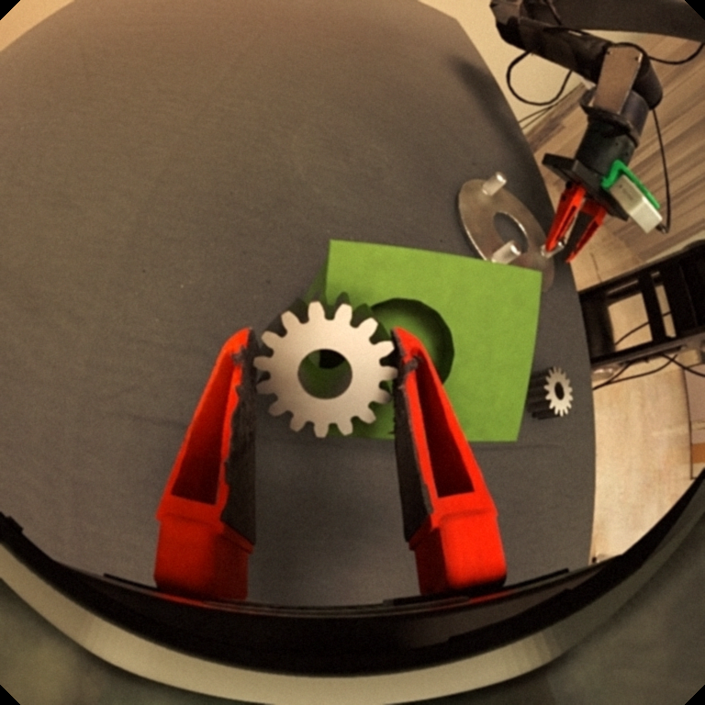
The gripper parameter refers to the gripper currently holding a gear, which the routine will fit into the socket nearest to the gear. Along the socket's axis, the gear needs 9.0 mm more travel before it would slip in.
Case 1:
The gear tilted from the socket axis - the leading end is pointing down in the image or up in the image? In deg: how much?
up, 9°

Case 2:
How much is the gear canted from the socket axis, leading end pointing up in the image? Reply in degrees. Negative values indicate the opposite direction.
+9

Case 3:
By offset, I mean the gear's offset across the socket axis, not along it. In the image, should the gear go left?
No

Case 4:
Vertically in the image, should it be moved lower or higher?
Lower

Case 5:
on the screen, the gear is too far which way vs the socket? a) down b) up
b

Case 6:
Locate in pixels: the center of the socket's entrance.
[401, 354]

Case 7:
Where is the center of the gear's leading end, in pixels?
[327, 348]

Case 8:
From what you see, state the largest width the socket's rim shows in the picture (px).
111 px

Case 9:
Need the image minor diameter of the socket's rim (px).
107 px

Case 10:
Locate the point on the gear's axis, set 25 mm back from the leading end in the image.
[325, 374]

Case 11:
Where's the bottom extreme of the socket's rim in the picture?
[399, 408]

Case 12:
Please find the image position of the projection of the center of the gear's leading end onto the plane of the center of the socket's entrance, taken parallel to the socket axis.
[328, 345]
